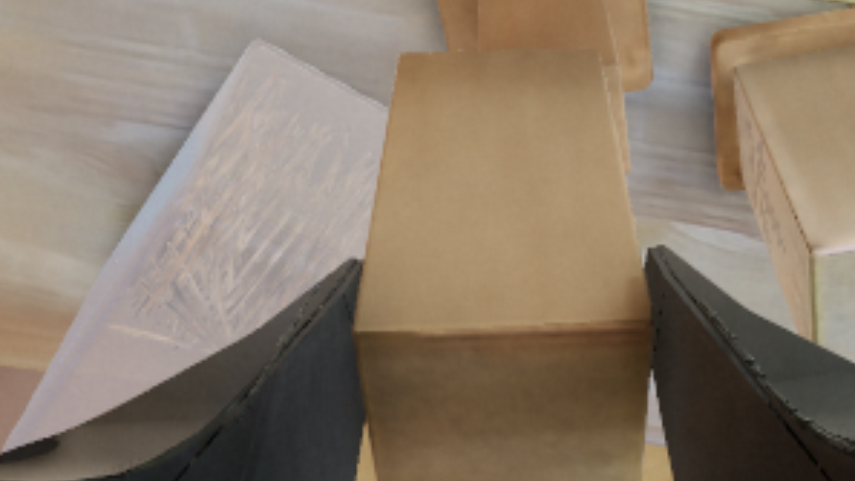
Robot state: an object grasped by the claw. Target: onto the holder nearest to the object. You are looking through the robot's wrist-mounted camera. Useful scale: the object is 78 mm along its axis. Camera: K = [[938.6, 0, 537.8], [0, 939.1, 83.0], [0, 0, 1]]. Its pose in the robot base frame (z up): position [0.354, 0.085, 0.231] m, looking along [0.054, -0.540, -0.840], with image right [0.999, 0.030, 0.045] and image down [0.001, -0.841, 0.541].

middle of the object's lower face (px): [502, 133]
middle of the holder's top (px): [557, 131]
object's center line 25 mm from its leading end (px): [503, 204]
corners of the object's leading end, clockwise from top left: [397, 52], [600, 46], [595, 205], [413, 212]
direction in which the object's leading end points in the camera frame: [-0.05, -0.52, 0.85]
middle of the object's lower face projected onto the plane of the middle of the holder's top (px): [502, 125]
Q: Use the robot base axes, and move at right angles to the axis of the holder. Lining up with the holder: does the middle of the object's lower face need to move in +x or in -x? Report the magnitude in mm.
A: +x, 12.4 mm
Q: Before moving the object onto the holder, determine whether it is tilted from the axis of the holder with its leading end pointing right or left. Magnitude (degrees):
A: 0 degrees
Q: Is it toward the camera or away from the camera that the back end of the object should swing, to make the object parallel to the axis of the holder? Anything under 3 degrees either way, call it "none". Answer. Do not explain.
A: none
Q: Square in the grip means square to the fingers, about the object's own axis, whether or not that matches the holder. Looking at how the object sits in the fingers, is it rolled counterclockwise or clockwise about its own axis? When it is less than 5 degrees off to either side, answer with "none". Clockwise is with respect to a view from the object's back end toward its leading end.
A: none
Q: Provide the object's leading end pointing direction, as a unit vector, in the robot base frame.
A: [0.00, -0.02, -1.00]
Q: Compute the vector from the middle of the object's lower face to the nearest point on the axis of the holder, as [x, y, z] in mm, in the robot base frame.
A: [12.4, -1.8, 0.0]
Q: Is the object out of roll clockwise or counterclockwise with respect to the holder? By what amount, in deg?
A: clockwise, 8 degrees
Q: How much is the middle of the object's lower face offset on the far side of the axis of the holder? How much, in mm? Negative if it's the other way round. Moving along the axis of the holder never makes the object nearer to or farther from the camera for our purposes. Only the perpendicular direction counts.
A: -2.7
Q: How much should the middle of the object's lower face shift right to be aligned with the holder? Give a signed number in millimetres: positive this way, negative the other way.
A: 12.2
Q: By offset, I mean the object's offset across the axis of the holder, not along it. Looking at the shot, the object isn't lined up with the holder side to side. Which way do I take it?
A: Right
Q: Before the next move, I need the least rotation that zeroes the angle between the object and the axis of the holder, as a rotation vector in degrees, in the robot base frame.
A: [1, 0, 0]
